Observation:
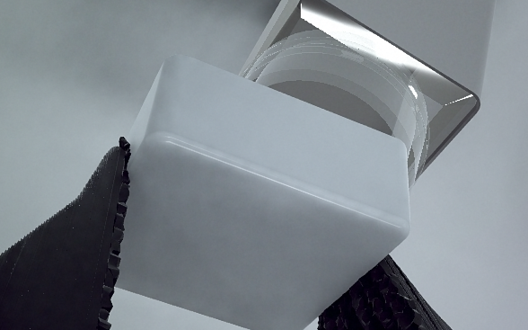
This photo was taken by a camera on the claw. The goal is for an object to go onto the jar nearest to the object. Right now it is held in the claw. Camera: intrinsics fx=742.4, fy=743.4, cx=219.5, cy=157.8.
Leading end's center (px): x=242, y=173
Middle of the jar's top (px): x=311, y=160
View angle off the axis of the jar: 36.9°
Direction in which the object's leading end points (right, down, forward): [0.12, -0.75, 0.66]
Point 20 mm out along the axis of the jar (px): x=289, y=207
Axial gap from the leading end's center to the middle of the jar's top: 12 mm
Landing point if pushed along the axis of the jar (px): x=257, y=146
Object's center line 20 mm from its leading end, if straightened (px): x=214, y=223
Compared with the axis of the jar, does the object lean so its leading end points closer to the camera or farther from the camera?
Closer
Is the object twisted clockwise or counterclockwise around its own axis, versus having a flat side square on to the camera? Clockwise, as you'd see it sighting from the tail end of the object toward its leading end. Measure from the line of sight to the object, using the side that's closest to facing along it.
Clockwise
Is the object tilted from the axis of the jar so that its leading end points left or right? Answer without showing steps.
Left
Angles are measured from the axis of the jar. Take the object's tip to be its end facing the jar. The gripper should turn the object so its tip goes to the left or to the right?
So the tip goes to the right.
